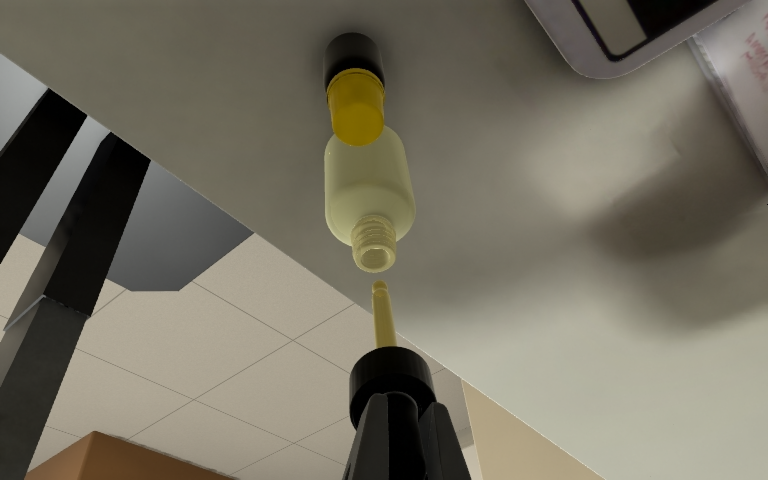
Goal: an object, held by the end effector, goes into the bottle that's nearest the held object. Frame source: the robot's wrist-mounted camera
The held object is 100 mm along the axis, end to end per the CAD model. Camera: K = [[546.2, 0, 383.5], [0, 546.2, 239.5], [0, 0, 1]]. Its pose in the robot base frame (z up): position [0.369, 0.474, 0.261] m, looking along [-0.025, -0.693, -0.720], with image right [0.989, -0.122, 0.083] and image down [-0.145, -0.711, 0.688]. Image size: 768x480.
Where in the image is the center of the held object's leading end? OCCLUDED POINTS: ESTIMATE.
(379, 284)

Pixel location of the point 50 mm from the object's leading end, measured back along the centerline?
(387, 357)

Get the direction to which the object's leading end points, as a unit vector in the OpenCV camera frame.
[-0.06, -0.36, 0.93]

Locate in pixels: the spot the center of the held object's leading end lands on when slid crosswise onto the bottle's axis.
(378, 284)

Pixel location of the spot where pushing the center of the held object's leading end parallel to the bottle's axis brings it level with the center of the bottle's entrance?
(376, 259)

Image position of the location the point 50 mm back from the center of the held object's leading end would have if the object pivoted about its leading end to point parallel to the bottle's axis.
(391, 401)

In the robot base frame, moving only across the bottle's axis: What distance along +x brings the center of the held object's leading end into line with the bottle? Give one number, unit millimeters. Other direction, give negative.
-0.5

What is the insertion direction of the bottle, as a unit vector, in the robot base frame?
[0.00, 0.00, -1.00]

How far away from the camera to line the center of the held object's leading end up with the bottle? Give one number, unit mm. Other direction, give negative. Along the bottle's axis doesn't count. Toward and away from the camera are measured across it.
-0.3

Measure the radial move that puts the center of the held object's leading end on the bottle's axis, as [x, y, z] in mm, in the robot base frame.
[-0.5, 0.3, 0.0]

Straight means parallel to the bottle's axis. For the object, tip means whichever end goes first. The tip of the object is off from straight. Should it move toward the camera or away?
toward

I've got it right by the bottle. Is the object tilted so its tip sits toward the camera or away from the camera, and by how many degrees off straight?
Tip away from the camera, 22°
